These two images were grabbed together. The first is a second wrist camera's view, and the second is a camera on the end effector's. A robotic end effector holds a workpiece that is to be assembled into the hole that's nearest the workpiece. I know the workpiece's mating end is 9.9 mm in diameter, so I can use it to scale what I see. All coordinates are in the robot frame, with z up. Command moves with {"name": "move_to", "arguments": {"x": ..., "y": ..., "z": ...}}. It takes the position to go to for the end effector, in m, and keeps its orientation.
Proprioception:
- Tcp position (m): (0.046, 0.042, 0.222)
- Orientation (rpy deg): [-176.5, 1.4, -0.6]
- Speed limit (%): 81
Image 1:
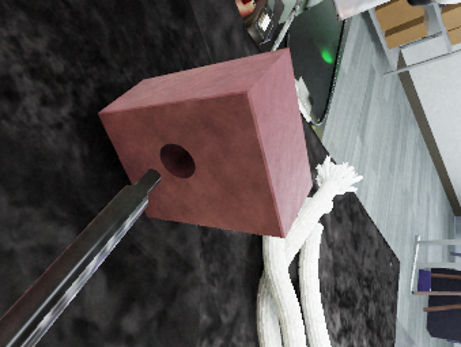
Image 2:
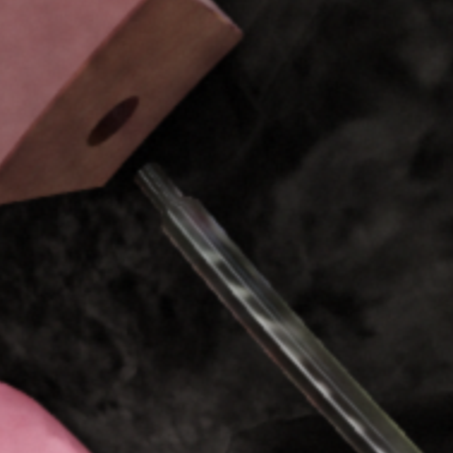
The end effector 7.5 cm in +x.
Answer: {"name": "move_to", "arguments": {"x": 0.121, "y": 0.042, "z": 0.222}}
